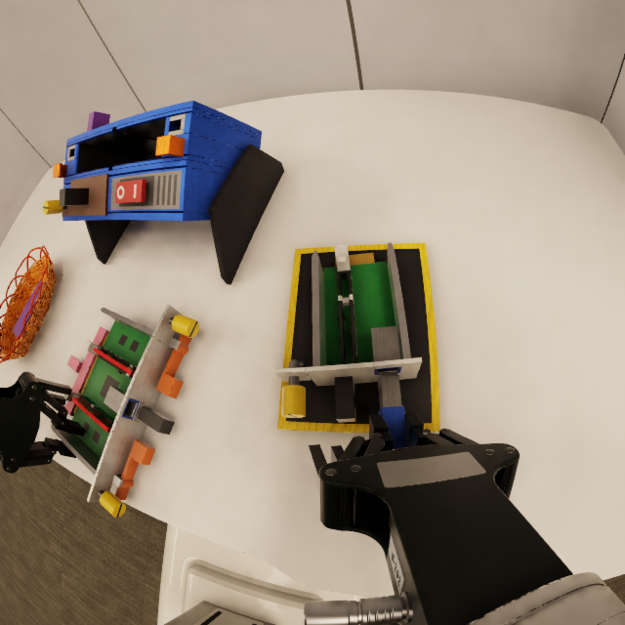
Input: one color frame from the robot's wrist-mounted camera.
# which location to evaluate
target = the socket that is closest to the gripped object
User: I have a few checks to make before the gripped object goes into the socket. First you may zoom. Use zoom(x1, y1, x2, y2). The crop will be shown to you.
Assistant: zoom(330, 360, 430, 460)
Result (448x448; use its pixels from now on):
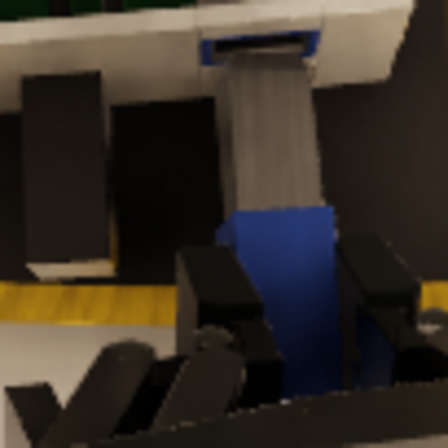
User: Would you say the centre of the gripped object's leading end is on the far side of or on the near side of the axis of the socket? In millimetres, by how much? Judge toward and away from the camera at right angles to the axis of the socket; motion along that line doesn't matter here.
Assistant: Can't tell exactly from this view: somewhere between 4.0 mm to the near side and 6.0 mm to the far side. A closer look or another angle would help.
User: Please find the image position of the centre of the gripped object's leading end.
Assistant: [259, 60]
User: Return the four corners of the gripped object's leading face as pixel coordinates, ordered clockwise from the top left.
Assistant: [227, 52], [303, 49], [289, 67], [216, 70]
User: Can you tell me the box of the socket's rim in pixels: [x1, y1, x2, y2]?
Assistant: [212, 33, 308, 62]
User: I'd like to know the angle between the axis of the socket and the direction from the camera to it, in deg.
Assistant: 74
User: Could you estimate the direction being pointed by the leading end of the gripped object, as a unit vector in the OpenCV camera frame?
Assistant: [-0.01, -0.87, 0.49]
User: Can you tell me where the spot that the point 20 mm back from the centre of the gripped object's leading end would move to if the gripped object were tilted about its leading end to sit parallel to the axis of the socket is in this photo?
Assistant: [270, 197]
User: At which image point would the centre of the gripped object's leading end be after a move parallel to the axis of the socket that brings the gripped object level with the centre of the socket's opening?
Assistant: [258, 52]
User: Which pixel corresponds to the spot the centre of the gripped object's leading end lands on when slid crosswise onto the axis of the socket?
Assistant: [260, 56]
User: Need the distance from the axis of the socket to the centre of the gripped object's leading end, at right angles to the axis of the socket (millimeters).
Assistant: 1.8
